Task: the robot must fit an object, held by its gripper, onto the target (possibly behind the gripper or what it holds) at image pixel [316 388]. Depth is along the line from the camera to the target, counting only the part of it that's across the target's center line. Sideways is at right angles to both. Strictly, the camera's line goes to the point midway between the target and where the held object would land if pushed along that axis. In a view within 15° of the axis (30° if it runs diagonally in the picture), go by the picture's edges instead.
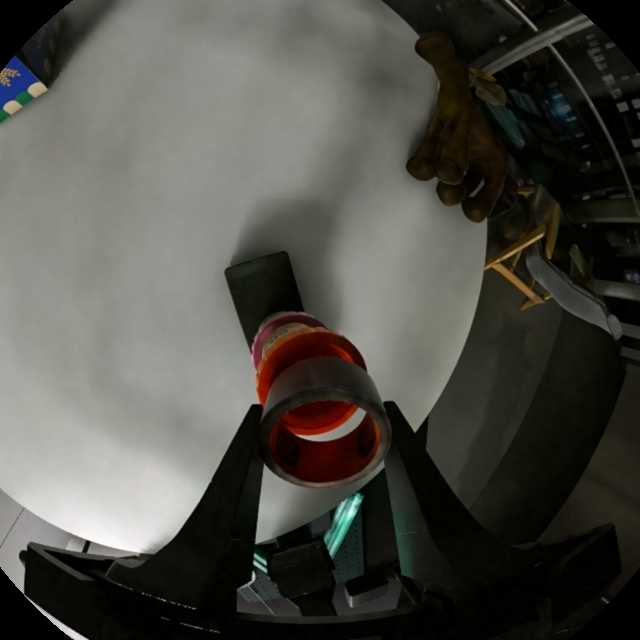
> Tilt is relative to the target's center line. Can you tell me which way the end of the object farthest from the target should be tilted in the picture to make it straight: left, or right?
Right

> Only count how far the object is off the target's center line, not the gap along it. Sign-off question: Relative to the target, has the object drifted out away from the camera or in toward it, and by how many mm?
Out away from the camera, 4.9 mm
